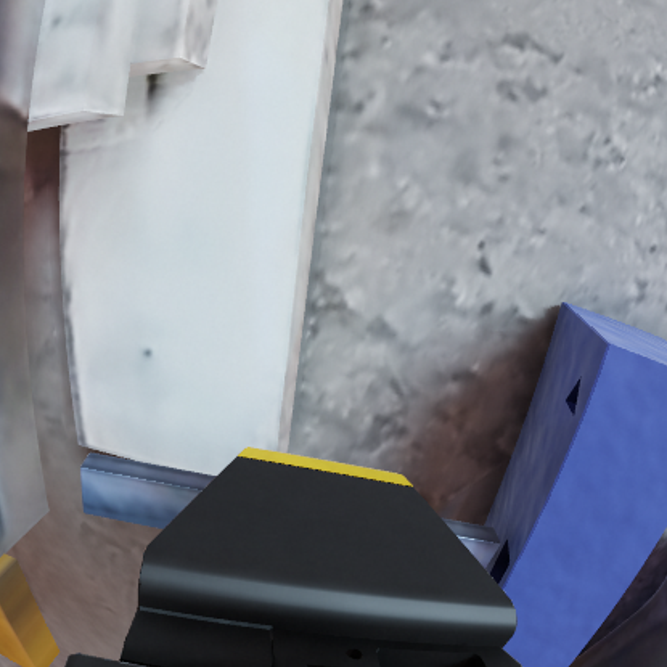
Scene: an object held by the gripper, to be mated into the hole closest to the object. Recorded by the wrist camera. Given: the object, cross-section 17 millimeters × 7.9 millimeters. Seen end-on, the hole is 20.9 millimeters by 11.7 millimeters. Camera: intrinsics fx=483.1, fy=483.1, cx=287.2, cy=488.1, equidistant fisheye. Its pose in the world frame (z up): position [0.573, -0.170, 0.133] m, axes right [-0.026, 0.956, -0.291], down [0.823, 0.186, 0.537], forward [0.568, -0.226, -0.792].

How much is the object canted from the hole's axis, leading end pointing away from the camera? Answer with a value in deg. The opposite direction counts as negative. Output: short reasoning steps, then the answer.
If it were straight, the object would be seen about 76° from end-on
It's seen about 59° from end-on
Its back end leans 76 - 59 = 17° towards the camera, so its leading end points away from the camera
=> 17
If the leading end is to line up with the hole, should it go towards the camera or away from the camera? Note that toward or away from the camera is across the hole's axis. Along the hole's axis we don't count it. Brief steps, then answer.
Leading end at [486, 554], hole at [496, 574]
Gap along the axis ≈ 3.8 mm
Pushed straight in, it lands at [497, 557]
Its miss has a component of 3.3 px away from the camera
Scale that way ≈ 0.84 px/mm
Offset = 3.3 / 0.84 = 3.9 mm
=> towards
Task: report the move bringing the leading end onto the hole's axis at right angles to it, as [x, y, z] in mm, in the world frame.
[1.5, -0.1, 6.3]
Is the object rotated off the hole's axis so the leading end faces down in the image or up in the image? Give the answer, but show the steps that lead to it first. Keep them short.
Leading end at [486, 554]
50 mm back along its center line: [334, 529]
If it were straight, that would be at [334, 515]
The difference has a component of 13.4 px down in the image
At about 3.35 px/mm, that's 13.4 / 3.35 = 4.0 mm
Its back end leans asin(4.0 / 50) = 5° that way, so its leading end points up in the image
=> up
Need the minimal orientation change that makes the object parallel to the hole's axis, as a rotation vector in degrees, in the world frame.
[16, -1, 7]
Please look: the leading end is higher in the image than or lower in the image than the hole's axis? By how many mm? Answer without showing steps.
higher, 5.2 mm
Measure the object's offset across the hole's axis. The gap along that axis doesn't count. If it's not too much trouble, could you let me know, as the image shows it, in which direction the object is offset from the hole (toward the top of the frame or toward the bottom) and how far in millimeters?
Toward the top of the frame, 5.2 mm
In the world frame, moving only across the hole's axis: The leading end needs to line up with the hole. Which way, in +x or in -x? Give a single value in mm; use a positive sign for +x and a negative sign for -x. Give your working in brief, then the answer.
Move down in the image ≈ 5.2 mm, along [0.77, -0.06, 0.63]
Move away from the camera ≈ -3.9 mm, along [0.63, -0.05, -0.78]
x: 5.2 × 0.77 + -3.9 × 0.63 = 1.5 mm
=> 1.5
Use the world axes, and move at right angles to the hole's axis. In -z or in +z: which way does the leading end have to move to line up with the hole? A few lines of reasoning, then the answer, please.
Move down in the image ≈ 5.2 mm, along [0.77, -0.06, 0.63]
Move away from the camera ≈ -3.9 mm, along [0.63, -0.05, -0.78]
z: 5.2 × 0.63 + -3.9 × -0.78 = 6.3 mm
=> +z
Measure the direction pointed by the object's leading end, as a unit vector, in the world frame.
[0.19, 0.94, -0.27]
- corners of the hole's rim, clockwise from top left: [507, 537], [510, 562], [484, 610], [484, 584]
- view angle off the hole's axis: 74 degrees
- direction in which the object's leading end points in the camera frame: [0.98, 0.18, 0.11]
